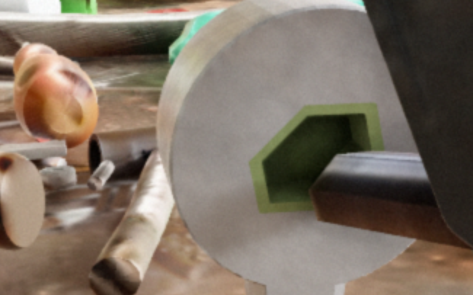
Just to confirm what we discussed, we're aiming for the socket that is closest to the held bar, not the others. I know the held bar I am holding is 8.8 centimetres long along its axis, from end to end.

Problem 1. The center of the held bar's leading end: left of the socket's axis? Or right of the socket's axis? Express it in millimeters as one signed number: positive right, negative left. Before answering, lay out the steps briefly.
Leading end at (341, 184), socket at (317, 159)
Gap along the axis ≈ 2.5 mm
Pushed straight in, it lands at (336, 179)
Its miss has a component of 21.4 px right
Scale that way ≈ 6.11 px/mm
Offset = 21.4 / 6.11 = 3.5 mm
=> 3.5
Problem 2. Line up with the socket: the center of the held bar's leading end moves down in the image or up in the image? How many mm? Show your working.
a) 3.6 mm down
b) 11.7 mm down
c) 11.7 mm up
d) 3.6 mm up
Leading end at (341, 184), socket at (317, 159)
Gap along the axis ≈ 2.5 mm
Pushed straight in, it lands at (336, 179)
Its miss has a component of 21.6 px down in the image
Scale that way ≈ 5.97 px/mm
Offset = 21.6 / 5.97 = 3.6 mm
=> d
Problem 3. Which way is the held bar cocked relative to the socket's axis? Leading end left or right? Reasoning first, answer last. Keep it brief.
Leading end at (341, 184)
10 mm back along its center line: (381, 189)
If it were straight, that would be at (362, 207)
The difference has a component of 19.1 px right
At about 6.63 px/mm, that's 19.1 / 6.63 = 2.9 mm
Its back end leans asin(2.9 / 10) = 17° that way, so its leading end points left
=> left
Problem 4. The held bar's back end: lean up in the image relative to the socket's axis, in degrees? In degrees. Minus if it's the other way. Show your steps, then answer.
Leading end at (341, 184)
10 mm back along its center line: (381, 189)
If it were straight, that would be at (362, 207)
The difference has a component of 16.0 px up in the image
At about 6.42 px/mm, that's 16.0 / 6.42 = 2.5 mm
Its back end leans asin(2.5 / 10) = 14° that way, so its leading end points down in the image
=> 14
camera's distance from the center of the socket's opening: 13.2 cm
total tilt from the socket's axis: 22°
